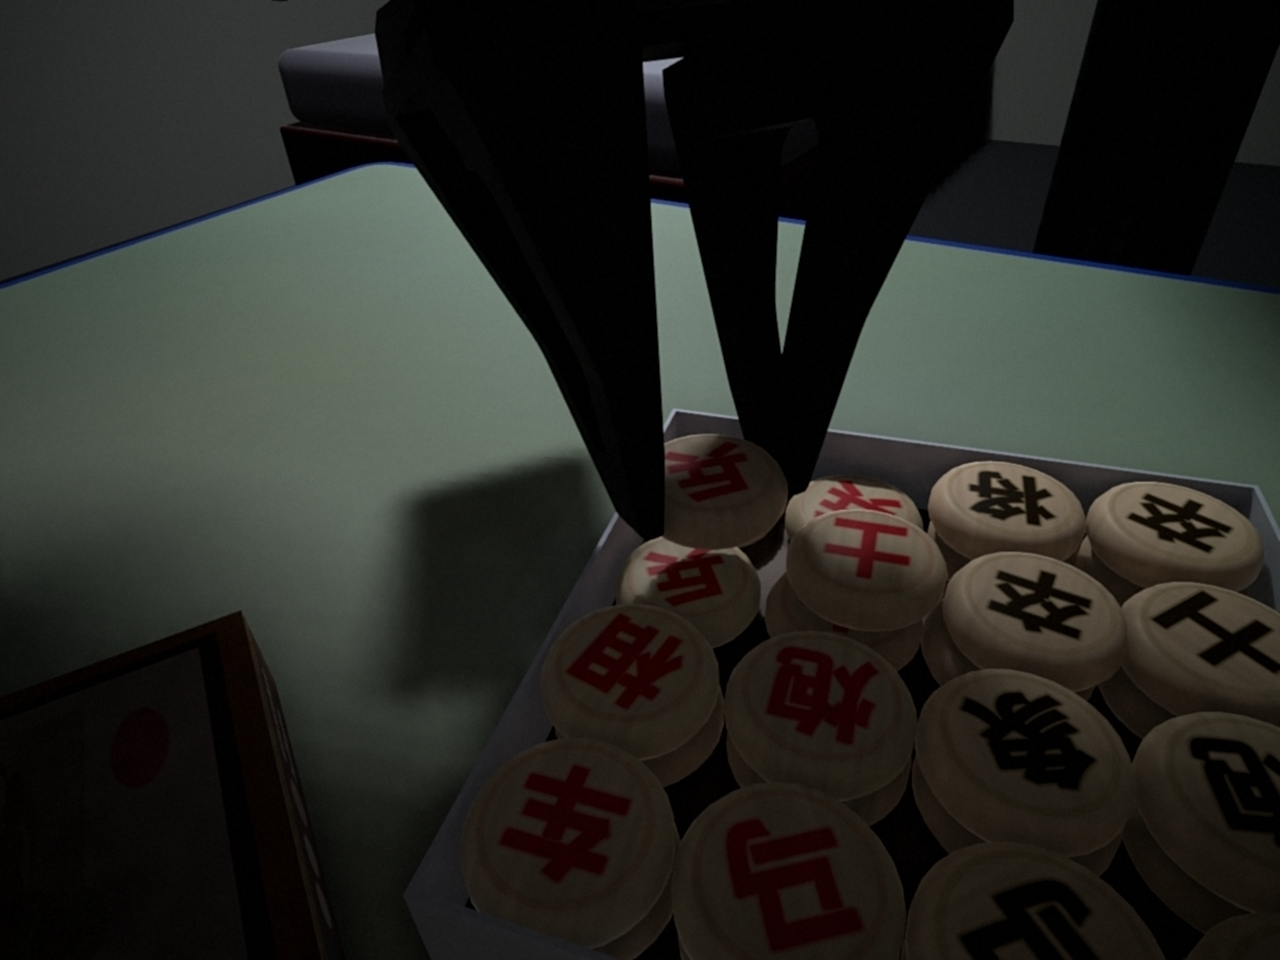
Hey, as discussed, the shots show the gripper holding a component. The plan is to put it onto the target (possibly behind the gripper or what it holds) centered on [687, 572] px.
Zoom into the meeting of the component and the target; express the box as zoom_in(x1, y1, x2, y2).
zoom_in(570, 370, 890, 690)
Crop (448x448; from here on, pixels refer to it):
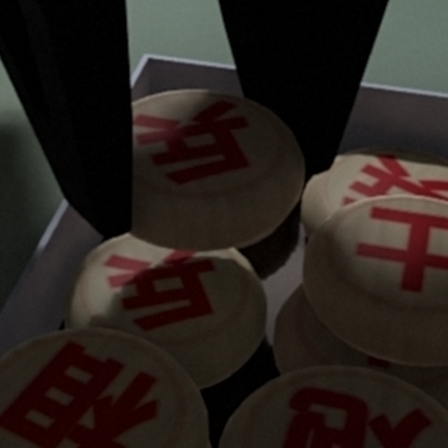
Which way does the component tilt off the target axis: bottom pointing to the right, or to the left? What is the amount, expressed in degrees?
0°
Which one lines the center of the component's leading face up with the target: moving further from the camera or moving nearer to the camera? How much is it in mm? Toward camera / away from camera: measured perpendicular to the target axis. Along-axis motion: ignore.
5 mm nearer
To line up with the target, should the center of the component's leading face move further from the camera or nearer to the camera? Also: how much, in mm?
5 mm nearer
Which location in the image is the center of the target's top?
[164, 284]
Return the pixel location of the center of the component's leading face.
[195, 191]
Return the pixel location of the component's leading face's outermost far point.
[194, 132]
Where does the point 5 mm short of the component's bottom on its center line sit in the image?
[195, 160]
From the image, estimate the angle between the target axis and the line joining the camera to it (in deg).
47
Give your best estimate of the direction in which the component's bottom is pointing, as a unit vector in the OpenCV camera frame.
[0.04, 0.79, 0.61]
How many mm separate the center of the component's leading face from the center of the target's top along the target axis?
11 mm
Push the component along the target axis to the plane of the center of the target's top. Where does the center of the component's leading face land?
[194, 259]
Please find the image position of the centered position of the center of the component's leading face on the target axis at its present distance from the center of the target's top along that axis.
[163, 215]
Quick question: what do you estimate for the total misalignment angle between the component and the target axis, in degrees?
1
